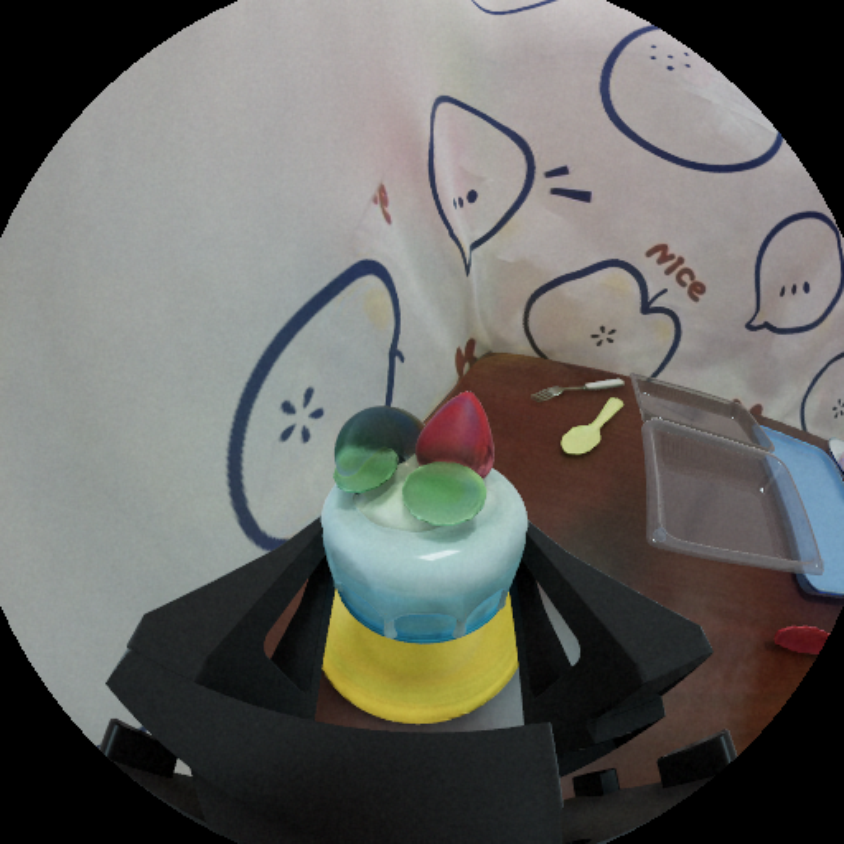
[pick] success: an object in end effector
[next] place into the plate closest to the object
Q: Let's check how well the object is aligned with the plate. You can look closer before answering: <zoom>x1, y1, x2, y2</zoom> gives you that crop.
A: <zoom>220, 324, 740, 844</zoom>
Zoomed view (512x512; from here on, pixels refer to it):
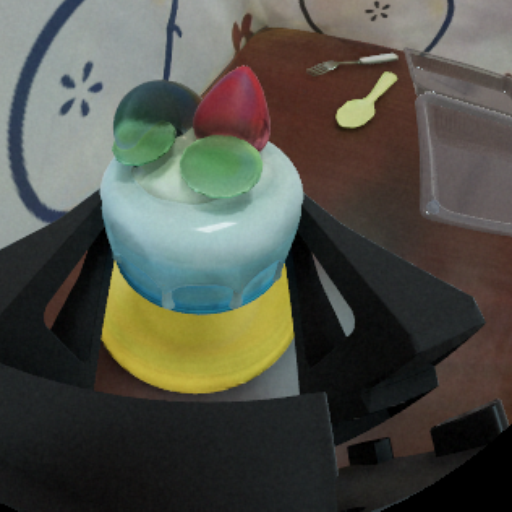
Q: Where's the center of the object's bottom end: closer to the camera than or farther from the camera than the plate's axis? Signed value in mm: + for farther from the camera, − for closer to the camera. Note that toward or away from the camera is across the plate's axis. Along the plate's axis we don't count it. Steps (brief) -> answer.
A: Lower end at (200, 240), plate at (195, 287)
Gap along the axis ≈ 102.4 mm
Pushed straight in, it lands at (210, 310)
Its miss has a component of 25.0 px closer to the camera
Scale that way ≈ 1.34 px/mm
Offset = 25.0 / 1.34 = 18.7 mm
=> -18.7
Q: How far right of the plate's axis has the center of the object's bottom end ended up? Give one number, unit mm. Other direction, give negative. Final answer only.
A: 6.8
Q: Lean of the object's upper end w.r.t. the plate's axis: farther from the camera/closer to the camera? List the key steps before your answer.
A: Lower end at (200, 240)
50 mm back along its center line: (203, 126)
If it were straight, that would be at (188, 149)
The difference has a component of 24.1 px farther from the camera
At about 2.41 px/mm, that's 24.1 / 2.41 = 10.0 mm
Its upper end leans asin(10.0 / 50) = 12° that way, so its lower end points closer to the camera
=> farther
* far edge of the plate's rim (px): (180, 206)
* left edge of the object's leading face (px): (113, 246)
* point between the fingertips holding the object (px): (201, 198)
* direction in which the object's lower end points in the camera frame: [-0.01, 0.92, 0.38]
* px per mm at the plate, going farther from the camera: 1.3
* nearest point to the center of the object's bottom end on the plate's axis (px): (176, 205)
